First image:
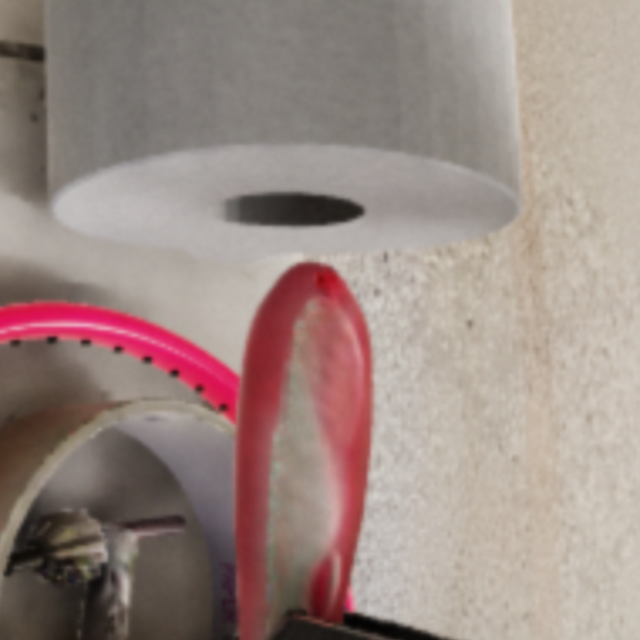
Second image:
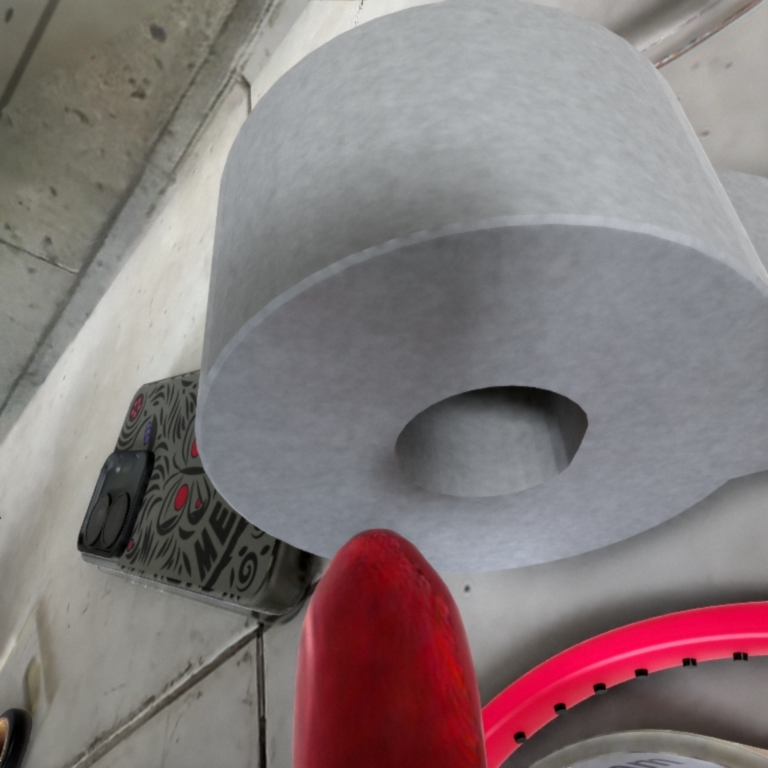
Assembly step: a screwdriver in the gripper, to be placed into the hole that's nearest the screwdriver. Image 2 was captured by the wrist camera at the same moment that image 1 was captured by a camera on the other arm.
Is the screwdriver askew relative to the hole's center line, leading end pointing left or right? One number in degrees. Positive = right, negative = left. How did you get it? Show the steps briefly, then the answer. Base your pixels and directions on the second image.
Leading end at x=375, y=536
20 mm back along its center line: x=387, y=708
If it were straight, that would be at x=385, y=705
The difference has a component of 0.4 px right
At about 9.29 px/mm, that's 0.4 / 9.29 = 0.0 mm
Its back end leans asin(0.0 / 20) = 0° that way
Answer: 0
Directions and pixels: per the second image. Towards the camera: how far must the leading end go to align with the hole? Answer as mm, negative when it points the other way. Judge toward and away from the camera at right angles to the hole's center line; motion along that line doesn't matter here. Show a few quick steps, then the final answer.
The second image: leading end at x=375, y=536, hole at x=492, y=446
The first image: leading end at x=313, y=264, hole at x=286, y=211
Let g be the gap along the axis, d the offset away from the second image's camera, and s the offset to the right in the second image
s ≈ -16.0 mm
In the second image it looks 8.5 mm out along the axis: 0.84 g + 0.55 d + 0.05 s = 8.5
In the first image it looks 3.8 mm across the axis (right is positive): -0.99 d - 0.13 s = 3.8
Solving: g = 12.2 mm, d = -1.7 mm
Answer: -1.7
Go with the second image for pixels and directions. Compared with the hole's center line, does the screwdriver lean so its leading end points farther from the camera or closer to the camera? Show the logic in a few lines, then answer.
Leading end at x=375, y=536
20 mm back along its center line: x=387, y=708
If it were straight, that would be at x=385, y=705
The difference has a component of 4.3 px farther from the camera
At about 3.01 px/mm, that's 4.3 / 3.01 = 1.4 mm
Its back end leans asin(1.4 / 20) = 4° that way, so its leading end points closer to the camera
Answer: closer
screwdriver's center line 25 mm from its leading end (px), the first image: x=304, y=422
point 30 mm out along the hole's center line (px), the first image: x=290, y=383
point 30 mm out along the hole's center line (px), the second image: x=532, y=673
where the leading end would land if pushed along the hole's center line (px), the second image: x=370, y=452
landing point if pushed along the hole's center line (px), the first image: x=311, y=188
